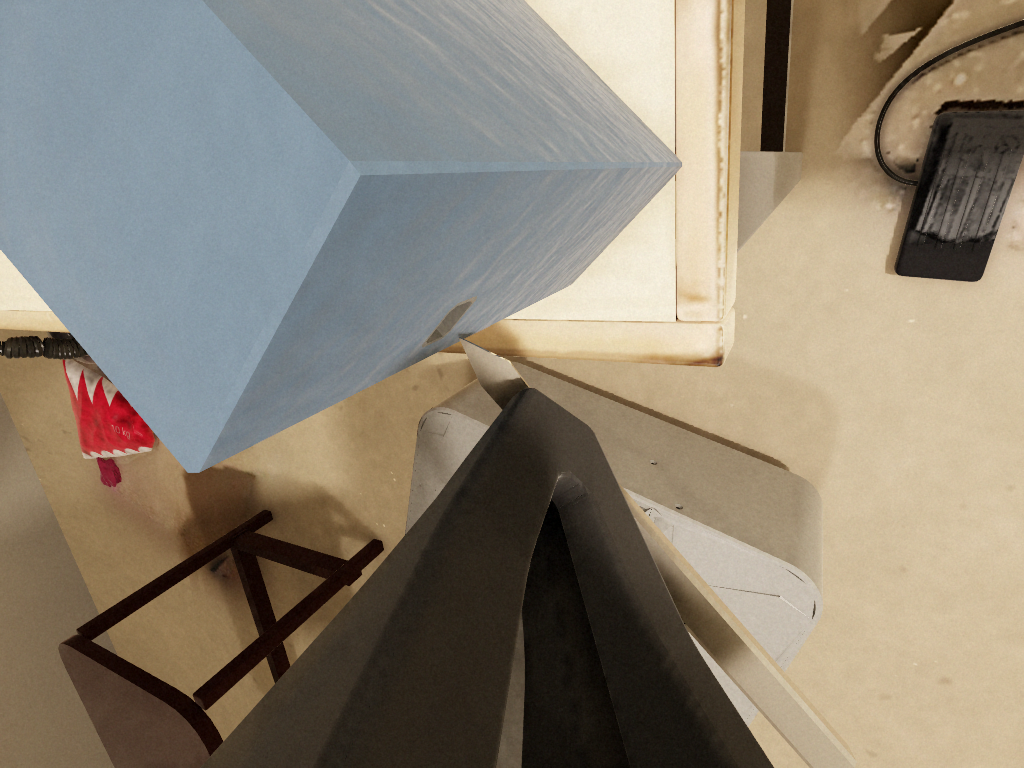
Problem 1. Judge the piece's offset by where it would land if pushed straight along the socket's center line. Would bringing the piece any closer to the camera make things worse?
No
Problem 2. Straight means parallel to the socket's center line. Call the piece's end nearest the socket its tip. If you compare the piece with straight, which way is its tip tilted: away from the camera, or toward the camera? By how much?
Toward the camera, 9.7 degrees
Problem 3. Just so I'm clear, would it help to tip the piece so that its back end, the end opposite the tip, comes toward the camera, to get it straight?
Yes
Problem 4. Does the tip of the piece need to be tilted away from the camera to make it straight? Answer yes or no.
yes
